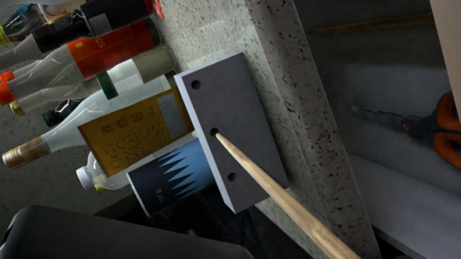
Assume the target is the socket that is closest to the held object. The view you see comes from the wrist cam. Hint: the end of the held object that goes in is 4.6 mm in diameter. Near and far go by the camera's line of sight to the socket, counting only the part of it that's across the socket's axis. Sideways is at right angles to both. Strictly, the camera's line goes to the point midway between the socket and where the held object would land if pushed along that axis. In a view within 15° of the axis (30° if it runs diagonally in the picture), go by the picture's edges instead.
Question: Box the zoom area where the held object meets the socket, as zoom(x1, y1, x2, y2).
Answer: zoom(160, 100, 260, 200)
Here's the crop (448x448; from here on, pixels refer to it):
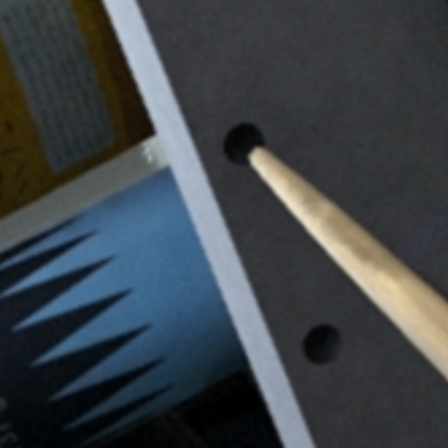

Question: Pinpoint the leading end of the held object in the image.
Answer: [256, 155]

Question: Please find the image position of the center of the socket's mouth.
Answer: [244, 144]

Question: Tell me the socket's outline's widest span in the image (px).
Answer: 43 px

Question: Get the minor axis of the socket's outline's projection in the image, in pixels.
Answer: 41 px

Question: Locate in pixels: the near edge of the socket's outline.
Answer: [226, 134]

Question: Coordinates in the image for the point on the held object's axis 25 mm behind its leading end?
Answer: [290, 187]

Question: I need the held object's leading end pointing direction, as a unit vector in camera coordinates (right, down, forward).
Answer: [-0.25, -0.20, 0.95]

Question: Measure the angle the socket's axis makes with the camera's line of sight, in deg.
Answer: 18°

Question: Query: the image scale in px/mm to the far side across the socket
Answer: 5.2

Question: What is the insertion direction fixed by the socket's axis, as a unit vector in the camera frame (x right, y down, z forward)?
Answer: [-0.31, -0.14, 0.94]

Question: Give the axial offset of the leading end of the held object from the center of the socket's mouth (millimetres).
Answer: 15.6 mm

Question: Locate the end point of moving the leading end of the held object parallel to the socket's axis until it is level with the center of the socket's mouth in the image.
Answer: [232, 141]

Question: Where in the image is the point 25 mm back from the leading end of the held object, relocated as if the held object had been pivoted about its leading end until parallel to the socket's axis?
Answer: [300, 178]

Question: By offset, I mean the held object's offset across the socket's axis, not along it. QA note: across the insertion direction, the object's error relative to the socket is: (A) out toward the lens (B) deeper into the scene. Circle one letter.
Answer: A

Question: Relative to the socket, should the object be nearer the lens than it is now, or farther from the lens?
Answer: Farther

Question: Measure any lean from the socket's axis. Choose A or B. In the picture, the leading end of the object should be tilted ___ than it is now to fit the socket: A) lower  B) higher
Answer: A

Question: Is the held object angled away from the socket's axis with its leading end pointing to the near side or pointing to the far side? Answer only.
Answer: far side

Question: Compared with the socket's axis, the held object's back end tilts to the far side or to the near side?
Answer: near side
